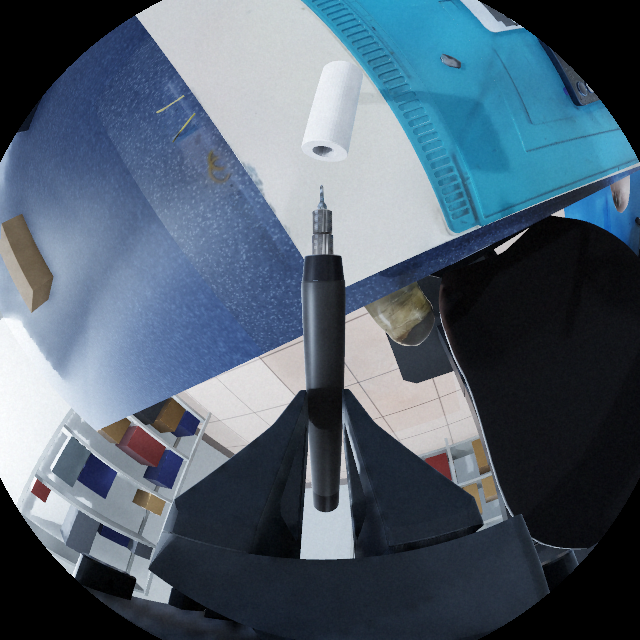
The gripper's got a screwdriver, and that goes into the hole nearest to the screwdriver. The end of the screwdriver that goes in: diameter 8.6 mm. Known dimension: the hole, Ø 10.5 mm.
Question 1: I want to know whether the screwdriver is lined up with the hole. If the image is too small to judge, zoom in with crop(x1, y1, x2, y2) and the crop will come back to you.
crop(250, 140, 370, 260)
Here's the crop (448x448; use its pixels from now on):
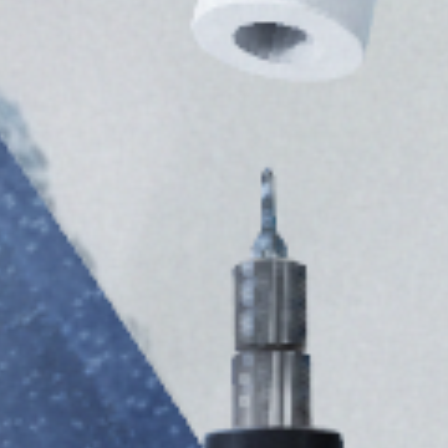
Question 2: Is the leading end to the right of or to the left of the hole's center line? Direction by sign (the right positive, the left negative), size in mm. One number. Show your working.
Leading end at x=267, y=167, hole at x=277, y=44
Gap along the axis ≈ 15.8 mm
Pushed straight in, it lands at x=292, y=47
Its miss has a component of 15.1 px to the right
Scale that way ≈ 8.83 px/mm
Offset = 15.1 / 8.83 = 1.7 mm
Final answer: 1.7
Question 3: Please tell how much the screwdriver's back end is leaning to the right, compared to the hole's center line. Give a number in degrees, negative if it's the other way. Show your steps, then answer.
Leading end at x=267, y=167
20 mm back along its center line: x=270, y=339
If it were straight, that would be at x=234, y=336
The difference has a component of 36.8 px to the right
At about 9.27 px/mm, that's 36.8 / 9.27 = 4.0 mm
Its back end leans asin(4.0 / 20) = 12° that way, so its leading end points to the left
Final answer: 12
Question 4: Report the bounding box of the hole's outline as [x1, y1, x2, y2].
[232, 22, 323, 64]
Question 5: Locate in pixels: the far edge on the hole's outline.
x=274, y=62
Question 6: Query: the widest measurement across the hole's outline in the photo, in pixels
93
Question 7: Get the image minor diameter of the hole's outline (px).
39
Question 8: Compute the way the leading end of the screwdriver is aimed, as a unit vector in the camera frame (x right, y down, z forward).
[-0.02, -0.98, -0.21]
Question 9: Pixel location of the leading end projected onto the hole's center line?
x=252, y=163
